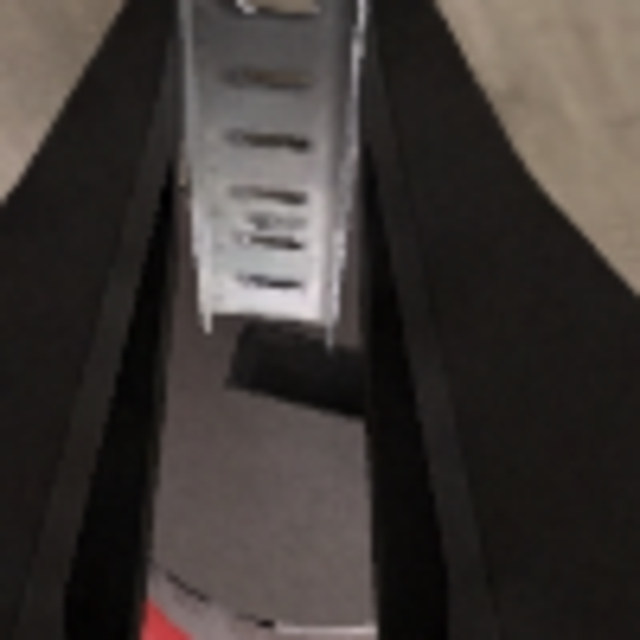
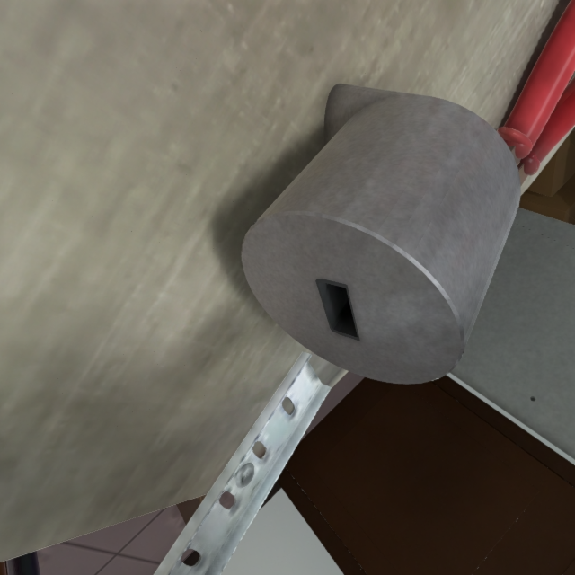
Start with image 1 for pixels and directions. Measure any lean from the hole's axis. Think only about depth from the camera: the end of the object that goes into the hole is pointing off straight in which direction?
Toward the camera
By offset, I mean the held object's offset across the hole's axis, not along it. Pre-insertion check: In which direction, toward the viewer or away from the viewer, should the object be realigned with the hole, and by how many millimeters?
Toward the viewer, 1 mm
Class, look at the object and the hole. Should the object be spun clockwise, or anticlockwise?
clockwise
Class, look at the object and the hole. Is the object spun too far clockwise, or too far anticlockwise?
anticlockwise
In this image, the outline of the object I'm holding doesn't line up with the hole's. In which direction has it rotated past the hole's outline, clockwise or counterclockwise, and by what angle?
Counterclockwise, 8°.
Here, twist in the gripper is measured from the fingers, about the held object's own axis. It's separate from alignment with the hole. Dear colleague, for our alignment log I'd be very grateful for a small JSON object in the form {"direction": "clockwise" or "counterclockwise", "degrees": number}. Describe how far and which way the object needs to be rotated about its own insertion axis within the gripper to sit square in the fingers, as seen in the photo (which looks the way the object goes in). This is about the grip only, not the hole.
{"direction": "counterclockwise", "degrees": 5}
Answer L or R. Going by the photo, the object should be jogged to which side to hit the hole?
R
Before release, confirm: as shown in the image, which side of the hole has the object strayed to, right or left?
Left
